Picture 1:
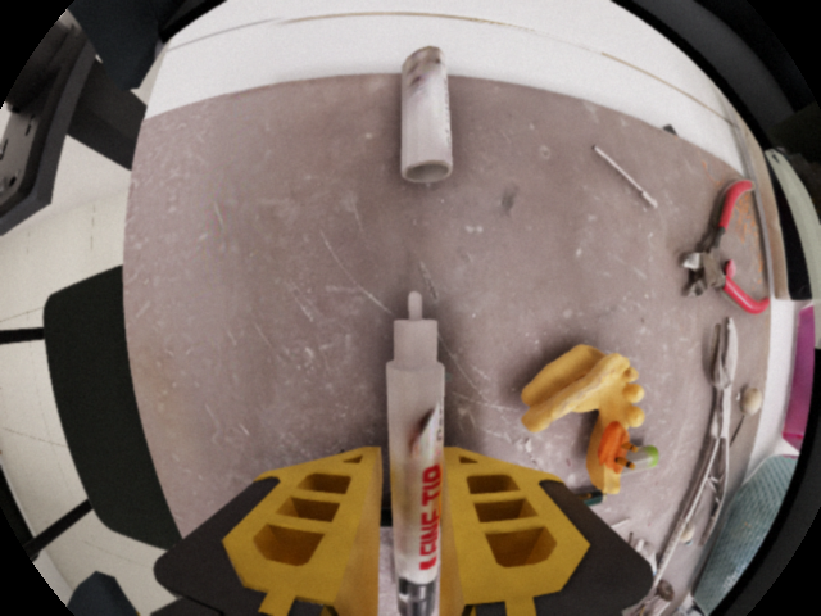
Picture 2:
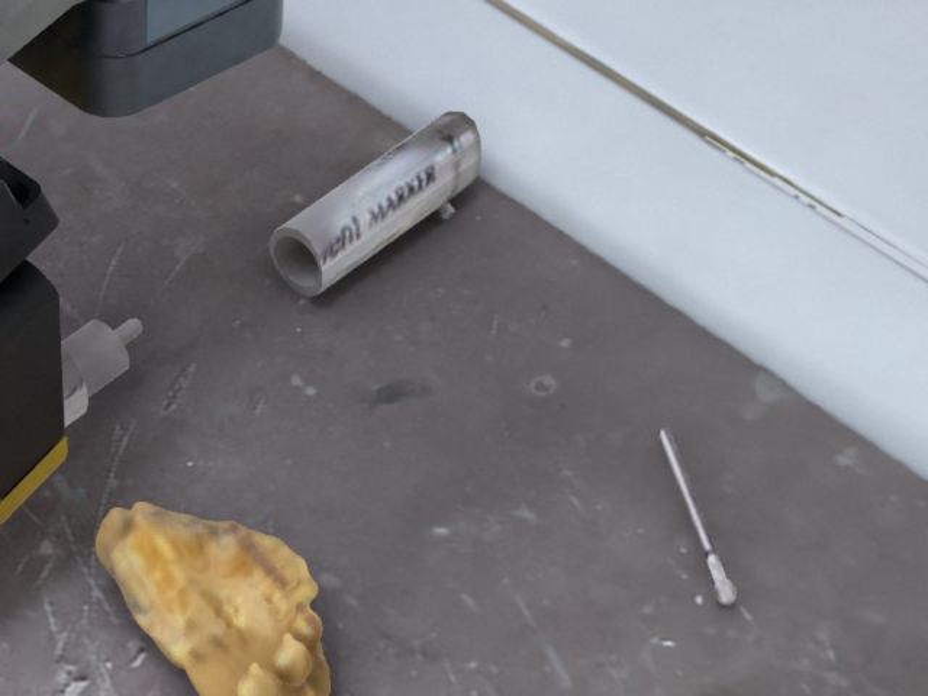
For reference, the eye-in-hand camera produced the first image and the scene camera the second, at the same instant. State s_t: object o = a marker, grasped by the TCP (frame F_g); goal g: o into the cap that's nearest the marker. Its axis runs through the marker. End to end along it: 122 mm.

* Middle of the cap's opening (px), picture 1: [426, 172]
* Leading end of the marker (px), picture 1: [414, 291]
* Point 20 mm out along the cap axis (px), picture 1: [427, 237]
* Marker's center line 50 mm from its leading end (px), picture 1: [416, 468]
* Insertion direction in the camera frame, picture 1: [0.00, -1.00, -0.02]
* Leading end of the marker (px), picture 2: [140, 322]
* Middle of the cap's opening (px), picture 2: [296, 261]
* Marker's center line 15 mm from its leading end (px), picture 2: [78, 367]
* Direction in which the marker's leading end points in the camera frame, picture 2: [0.69, -0.54, 0.49]
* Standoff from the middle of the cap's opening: 35.3 mm
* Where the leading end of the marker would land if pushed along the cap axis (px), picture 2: [281, 224]
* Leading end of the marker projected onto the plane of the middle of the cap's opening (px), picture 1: [414, 162]
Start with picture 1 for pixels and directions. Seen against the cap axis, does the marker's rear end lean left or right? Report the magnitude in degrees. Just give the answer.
Right, 0.7°
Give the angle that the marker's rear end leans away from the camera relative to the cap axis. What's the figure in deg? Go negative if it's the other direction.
+0.5
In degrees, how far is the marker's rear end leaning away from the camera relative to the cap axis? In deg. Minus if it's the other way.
+0.5
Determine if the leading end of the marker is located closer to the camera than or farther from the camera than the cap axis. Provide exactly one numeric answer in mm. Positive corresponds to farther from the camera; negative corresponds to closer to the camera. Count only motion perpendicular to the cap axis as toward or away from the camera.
-7.3
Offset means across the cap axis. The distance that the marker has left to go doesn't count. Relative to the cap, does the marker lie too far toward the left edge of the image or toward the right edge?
It lies too far toward the left edge.
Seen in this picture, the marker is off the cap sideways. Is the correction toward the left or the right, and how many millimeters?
Toward the right, 3.3 mm
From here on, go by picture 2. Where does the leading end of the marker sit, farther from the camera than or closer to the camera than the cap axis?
Closer
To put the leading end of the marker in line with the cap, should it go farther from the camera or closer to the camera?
Farther
